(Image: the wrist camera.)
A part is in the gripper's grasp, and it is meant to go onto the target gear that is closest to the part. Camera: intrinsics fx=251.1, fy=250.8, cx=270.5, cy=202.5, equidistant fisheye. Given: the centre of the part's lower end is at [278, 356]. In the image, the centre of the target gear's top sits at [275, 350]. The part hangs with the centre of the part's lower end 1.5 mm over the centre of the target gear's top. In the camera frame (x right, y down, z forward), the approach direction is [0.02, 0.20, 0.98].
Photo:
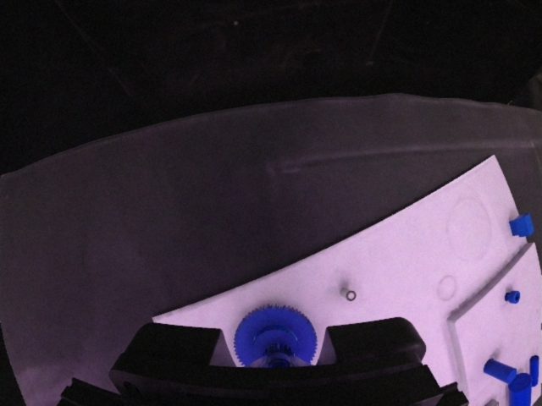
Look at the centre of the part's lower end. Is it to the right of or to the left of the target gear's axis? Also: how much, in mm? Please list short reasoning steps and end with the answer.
Leading end at [278, 356], target gear at [275, 350]
Gap along the axis ≈ 1.5 mm
Pushed straight on, it lands at [278, 355]
Its miss has a component of 2.9 px right
Scale that way ≈ 1.44 px/mm
Offset = 2.9 / 1.44 = 2.0 mm
Final answer: right, 2.0 mm

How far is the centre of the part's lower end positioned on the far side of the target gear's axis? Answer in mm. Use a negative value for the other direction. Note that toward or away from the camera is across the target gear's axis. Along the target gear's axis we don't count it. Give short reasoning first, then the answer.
Leading end at [278, 356], target gear at [275, 350]
Gap along the axis ≈ 1.5 mm
Pushed straight on, it lands at [278, 355]
Its miss has a component of 4.7 px to the far side
Scale that way ≈ 1.25 px/mm
Offset = 4.7 / 1.25 = 3.8 mm
Final answer: 3.8

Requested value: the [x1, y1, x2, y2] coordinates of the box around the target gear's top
[251, 328, 299, 370]

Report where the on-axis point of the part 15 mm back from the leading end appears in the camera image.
[279, 365]

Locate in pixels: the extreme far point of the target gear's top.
[275, 370]

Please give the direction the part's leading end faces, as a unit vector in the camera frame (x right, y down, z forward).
[0.01, 0.18, 0.98]
